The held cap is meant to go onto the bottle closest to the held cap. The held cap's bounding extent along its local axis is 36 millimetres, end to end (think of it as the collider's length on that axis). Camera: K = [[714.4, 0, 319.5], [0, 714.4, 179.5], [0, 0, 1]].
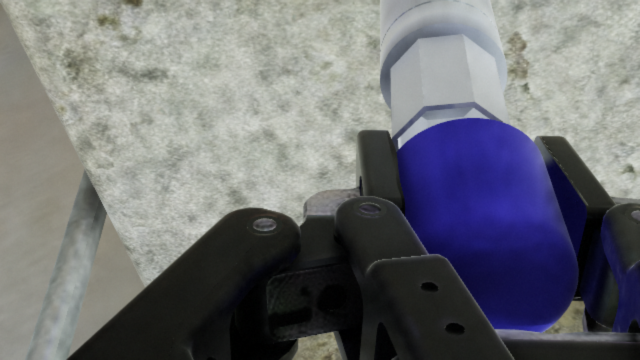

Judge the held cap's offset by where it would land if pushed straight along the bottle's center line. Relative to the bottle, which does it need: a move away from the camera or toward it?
away

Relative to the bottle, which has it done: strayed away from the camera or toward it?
toward

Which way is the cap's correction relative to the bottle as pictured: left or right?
Left

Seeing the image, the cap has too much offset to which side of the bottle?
The right

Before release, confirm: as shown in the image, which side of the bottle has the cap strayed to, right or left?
Right

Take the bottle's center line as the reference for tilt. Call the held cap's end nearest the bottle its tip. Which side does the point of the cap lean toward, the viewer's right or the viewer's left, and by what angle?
The viewer's left, 2°
